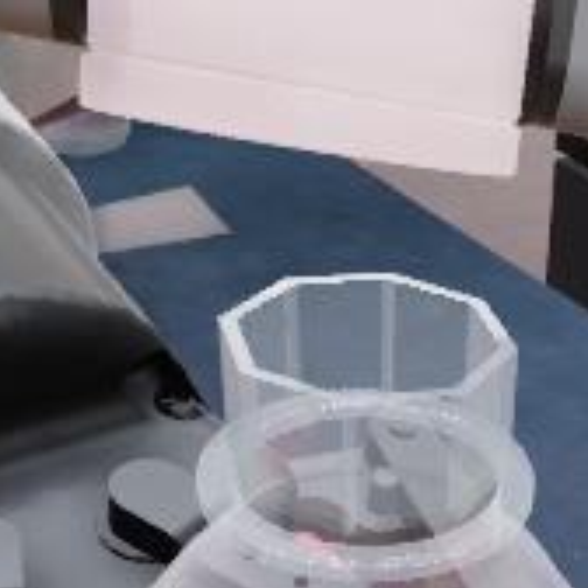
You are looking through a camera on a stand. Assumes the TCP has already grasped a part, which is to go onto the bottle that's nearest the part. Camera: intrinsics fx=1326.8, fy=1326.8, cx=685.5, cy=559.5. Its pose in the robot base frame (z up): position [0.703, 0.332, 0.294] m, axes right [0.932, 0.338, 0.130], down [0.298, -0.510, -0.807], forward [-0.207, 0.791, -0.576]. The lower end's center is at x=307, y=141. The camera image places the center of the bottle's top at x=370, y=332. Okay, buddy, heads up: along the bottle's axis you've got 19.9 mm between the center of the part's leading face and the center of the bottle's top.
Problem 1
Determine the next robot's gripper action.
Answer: Tilt the part's top 6° left and 17° to the near side, pivoting on its lower end. Move the part 4.8 mm right and 7.4 mm to the far side. Then push it straight on.
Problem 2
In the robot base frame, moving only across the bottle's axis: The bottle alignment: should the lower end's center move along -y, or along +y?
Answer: +y
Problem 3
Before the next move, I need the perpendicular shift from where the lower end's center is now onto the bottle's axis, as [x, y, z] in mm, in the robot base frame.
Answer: [0.1, 8.9, 0.0]
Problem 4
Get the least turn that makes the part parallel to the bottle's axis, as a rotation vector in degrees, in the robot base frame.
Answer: [18, 4, 0]
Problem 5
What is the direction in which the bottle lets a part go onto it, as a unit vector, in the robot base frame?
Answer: [0.00, 0.00, -1.00]
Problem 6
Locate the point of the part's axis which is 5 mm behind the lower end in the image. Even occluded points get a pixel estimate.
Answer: x=312, y=73
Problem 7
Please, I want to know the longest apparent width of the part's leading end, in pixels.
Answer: 441
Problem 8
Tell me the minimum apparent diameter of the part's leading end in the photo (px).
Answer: 16
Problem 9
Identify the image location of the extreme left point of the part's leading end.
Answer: x=82, y=104
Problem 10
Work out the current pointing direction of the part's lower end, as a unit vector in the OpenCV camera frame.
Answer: [-0.17, 0.94, 0.29]
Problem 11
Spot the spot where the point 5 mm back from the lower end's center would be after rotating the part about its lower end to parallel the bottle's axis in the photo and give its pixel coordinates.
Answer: x=304, y=75
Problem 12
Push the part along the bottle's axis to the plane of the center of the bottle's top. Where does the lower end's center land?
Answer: x=315, y=370
